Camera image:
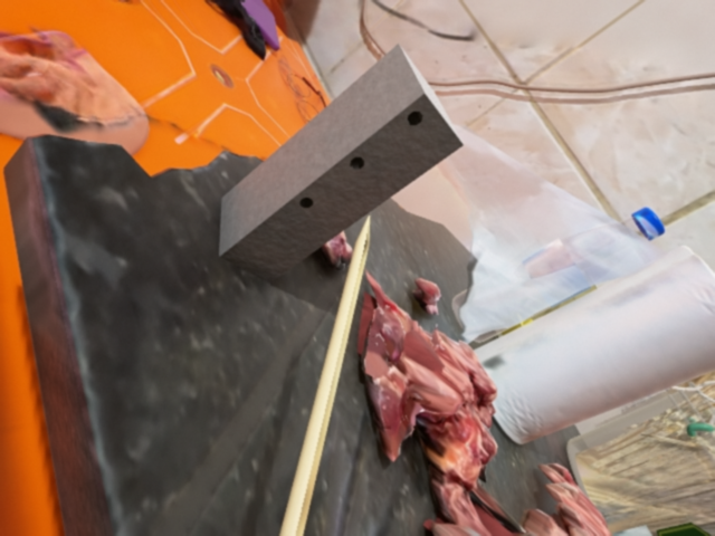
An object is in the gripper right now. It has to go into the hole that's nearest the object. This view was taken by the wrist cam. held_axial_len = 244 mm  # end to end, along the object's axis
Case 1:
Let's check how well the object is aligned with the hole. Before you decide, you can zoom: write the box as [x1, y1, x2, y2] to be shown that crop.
[300, 130, 440, 270]
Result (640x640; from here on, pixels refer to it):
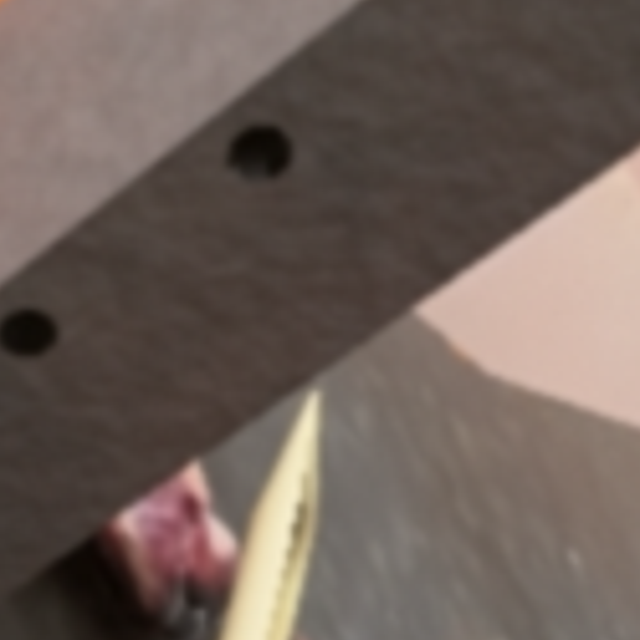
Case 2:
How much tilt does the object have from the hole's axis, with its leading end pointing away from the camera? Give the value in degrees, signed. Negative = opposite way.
7.7
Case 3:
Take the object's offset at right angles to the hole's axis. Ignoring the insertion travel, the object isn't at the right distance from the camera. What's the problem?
It's too far from the camera.
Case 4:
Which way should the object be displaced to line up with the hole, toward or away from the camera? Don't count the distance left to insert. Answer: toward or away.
toward
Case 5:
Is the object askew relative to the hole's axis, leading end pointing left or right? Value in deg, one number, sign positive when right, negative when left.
18.1
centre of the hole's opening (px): (260, 153)
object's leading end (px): (315, 394)
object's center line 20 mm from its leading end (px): (273, 562)
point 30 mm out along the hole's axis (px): (322, 377)
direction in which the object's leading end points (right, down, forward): [0.17, -0.71, 0.68]
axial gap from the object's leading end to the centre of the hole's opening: 28.9 mm
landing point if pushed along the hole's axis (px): (256, 180)
